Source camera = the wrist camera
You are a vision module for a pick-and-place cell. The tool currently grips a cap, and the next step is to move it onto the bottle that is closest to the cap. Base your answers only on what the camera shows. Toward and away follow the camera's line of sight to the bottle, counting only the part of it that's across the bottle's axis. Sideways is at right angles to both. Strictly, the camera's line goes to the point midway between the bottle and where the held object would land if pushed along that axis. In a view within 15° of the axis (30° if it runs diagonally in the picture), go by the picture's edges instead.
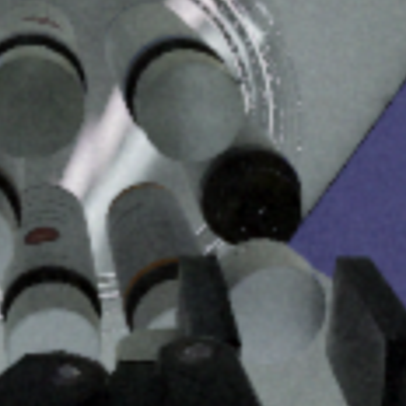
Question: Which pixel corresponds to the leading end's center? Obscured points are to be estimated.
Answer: (256, 286)
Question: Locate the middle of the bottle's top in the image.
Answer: (262, 214)
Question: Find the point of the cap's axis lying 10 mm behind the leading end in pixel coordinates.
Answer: (269, 308)
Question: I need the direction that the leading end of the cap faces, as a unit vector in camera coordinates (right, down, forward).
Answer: [-0.06, -0.30, 0.95]
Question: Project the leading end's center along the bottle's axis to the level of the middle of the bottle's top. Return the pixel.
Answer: (235, 245)
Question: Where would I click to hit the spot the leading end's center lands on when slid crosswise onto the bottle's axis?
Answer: (287, 252)
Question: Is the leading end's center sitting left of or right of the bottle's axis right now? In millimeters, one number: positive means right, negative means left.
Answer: -8.7
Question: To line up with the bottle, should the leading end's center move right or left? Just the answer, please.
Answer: right
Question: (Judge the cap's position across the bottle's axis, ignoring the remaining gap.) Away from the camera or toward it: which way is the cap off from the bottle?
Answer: away
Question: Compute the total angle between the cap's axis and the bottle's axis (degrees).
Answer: 1 degree
